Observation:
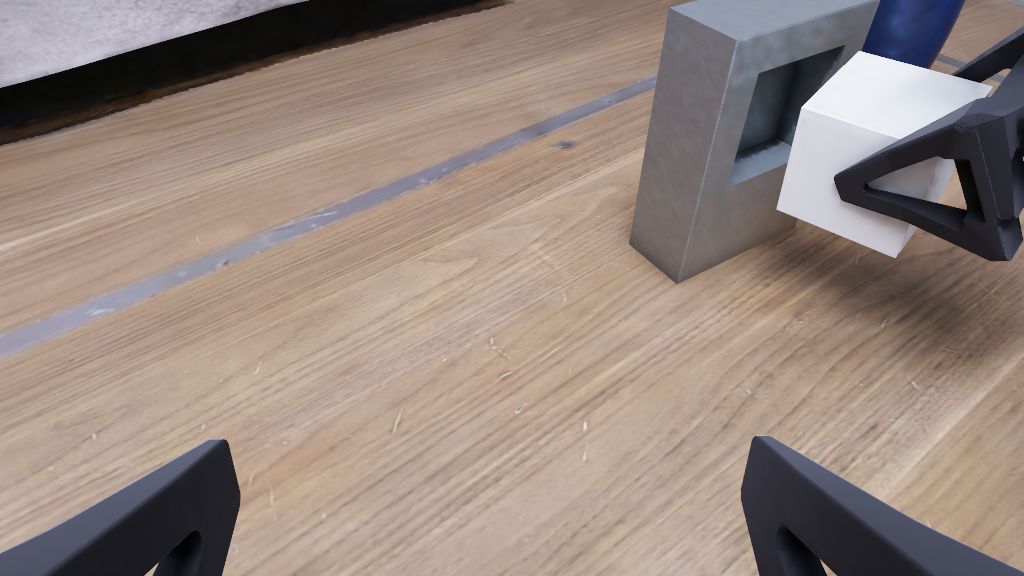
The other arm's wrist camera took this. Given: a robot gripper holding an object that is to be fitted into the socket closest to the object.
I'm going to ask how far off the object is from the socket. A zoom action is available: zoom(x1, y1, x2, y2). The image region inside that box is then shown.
zoom(620, 0, 1020, 400)
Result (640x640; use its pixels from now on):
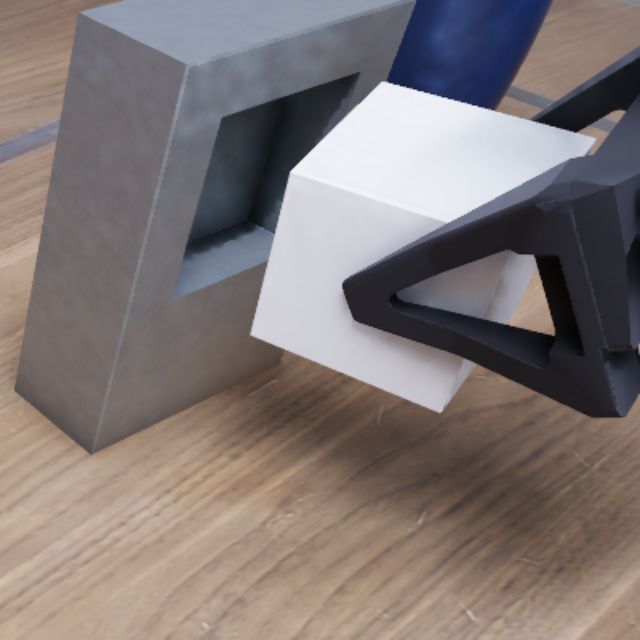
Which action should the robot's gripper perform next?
Tilt the object's back end 9.1° down in the image and 11.9° closer to the camera, pivoting on its leading end. Roll it 7.7° clockwise, as seen from its back end. Shift the object 0.0051 m farther from the camera. Then guide it straight in.
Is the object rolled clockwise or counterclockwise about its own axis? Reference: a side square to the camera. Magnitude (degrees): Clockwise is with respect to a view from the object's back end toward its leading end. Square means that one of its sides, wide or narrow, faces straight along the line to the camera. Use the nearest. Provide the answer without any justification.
34.7° counterclockwise
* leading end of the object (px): (314, 211)
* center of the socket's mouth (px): (263, 189)
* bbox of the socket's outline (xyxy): [170, 71, 360, 301]
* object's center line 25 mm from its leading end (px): (388, 236)
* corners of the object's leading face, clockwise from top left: (289, 170), (382, 80), (333, 244), (249, 335)
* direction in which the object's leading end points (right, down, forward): [-0.74, -0.44, 0.51]
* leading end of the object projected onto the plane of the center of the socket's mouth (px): (259, 182)
